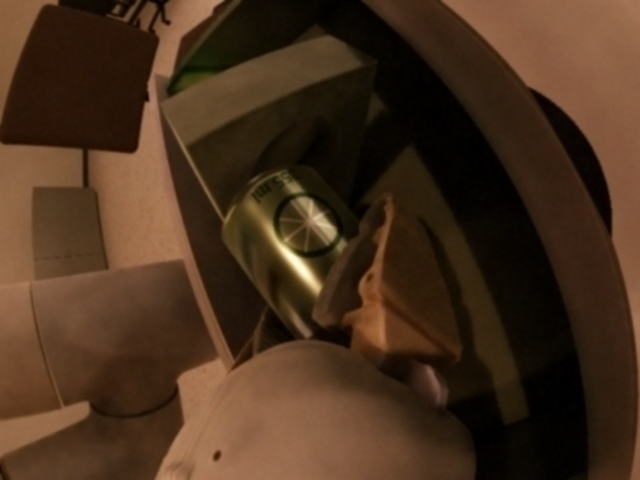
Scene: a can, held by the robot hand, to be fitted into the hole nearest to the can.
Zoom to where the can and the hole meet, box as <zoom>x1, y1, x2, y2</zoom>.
<zoom>150, 0, 470, 320</zoom>
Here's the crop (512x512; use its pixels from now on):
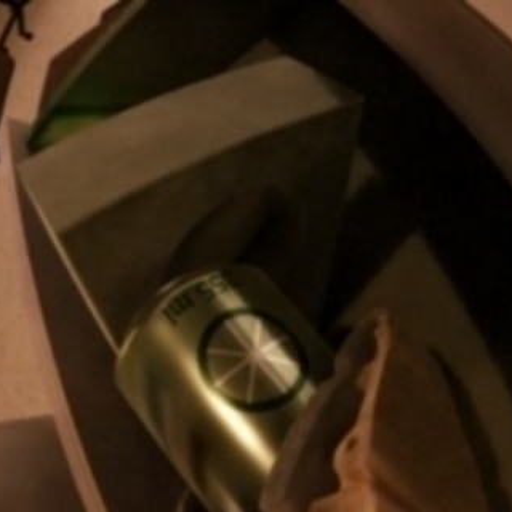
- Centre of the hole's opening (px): [239, 262]
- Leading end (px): [179, 314]
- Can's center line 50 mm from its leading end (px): [264, 422]
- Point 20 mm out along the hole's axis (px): [271, 295]
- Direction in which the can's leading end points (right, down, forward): [-0.63, -0.76, 0.18]
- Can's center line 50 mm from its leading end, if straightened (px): [262, 419]
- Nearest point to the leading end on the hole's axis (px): [246, 269]
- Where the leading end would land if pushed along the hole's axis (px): [172, 306]

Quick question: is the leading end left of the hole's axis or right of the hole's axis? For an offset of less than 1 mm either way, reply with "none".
Left

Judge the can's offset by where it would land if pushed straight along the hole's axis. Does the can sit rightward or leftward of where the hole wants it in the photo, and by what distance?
Leftward, 29.7 mm

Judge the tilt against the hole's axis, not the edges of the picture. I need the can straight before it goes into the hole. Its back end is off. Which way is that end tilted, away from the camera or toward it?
Away from the camera.

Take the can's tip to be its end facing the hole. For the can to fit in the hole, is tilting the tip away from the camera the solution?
Yes
